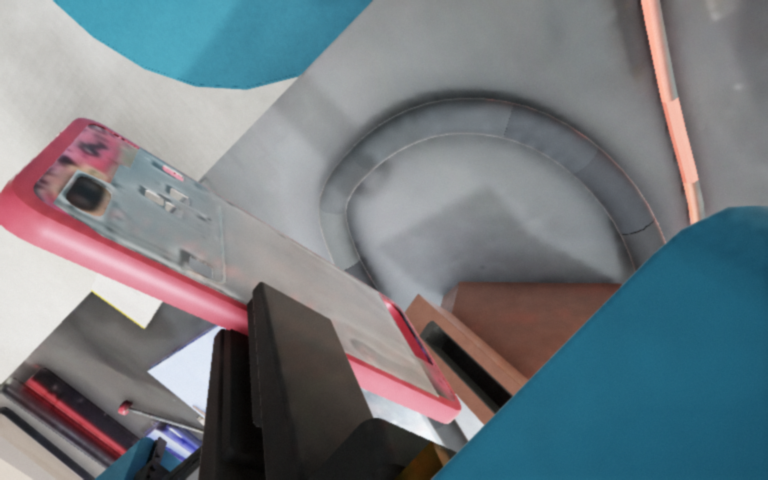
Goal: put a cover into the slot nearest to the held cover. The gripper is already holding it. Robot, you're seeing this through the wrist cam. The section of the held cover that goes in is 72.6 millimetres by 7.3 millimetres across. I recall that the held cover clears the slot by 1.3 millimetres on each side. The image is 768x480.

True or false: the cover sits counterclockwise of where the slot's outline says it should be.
False.
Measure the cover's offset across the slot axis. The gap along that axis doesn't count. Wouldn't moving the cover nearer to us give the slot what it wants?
Yes
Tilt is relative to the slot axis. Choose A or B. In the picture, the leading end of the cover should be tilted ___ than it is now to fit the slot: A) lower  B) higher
B
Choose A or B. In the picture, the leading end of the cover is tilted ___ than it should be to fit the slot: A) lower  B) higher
A
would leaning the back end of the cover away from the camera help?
no
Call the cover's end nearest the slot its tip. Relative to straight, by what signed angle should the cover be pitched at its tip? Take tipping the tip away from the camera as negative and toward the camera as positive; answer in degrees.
-4°
